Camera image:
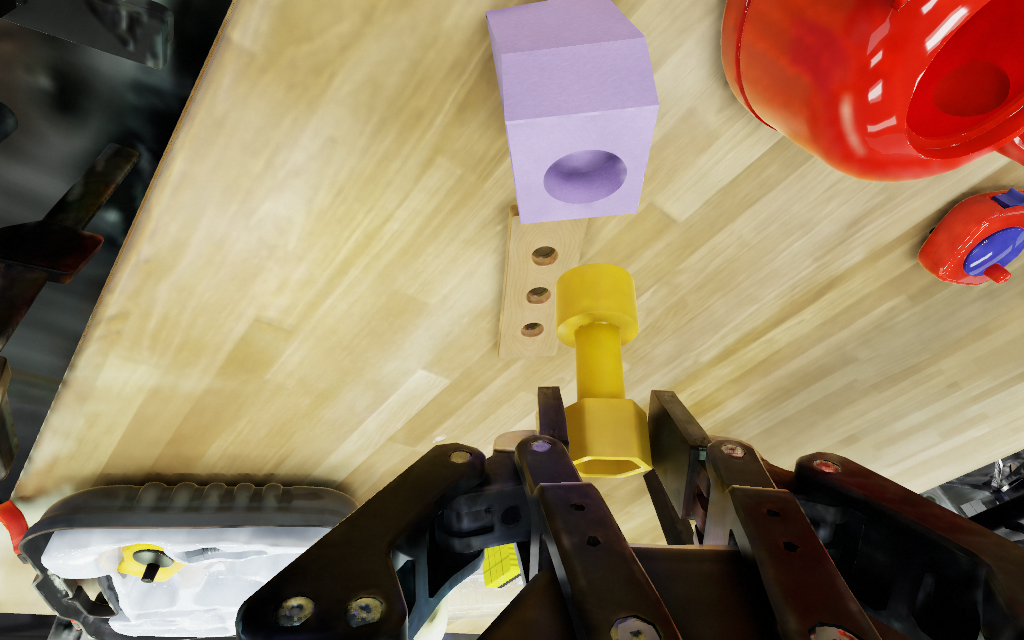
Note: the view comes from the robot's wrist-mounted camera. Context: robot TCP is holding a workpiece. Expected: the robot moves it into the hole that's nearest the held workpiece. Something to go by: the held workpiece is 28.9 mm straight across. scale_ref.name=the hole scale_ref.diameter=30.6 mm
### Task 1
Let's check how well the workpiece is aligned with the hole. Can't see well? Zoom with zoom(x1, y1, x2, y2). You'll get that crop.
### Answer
zoom(310, 110, 840, 640)
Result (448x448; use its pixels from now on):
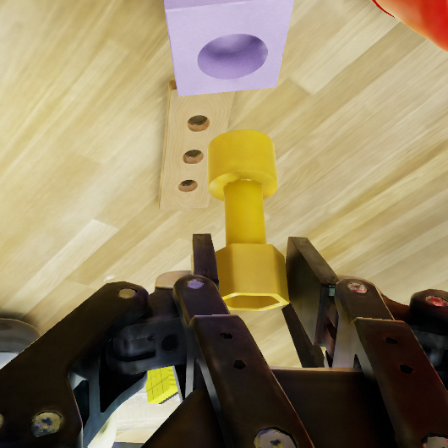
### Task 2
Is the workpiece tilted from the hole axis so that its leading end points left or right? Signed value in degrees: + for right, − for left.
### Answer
3
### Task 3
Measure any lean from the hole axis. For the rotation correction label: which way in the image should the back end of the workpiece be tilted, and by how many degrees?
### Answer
Right, 3°
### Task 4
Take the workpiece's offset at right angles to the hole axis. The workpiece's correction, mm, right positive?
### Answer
1.2 mm
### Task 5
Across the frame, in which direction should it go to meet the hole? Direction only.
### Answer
right
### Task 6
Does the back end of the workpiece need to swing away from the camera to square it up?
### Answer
Yes
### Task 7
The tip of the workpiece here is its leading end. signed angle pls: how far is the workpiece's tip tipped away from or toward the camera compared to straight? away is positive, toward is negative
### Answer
+7°
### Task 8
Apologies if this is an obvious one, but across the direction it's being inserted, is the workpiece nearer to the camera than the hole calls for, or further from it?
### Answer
further
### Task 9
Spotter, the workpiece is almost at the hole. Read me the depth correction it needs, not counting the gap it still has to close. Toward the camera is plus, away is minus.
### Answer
+15.9 mm
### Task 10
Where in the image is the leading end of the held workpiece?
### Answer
(240, 148)
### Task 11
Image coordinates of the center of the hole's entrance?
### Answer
(232, 58)
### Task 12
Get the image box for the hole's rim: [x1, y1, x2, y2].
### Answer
[197, 33, 267, 79]
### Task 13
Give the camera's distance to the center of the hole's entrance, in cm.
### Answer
19.9 cm
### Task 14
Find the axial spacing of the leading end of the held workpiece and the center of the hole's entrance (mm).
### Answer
35.6 mm
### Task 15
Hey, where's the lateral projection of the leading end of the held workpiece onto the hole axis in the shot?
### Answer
(241, 130)
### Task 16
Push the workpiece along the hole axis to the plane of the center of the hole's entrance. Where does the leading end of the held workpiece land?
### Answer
(232, 79)
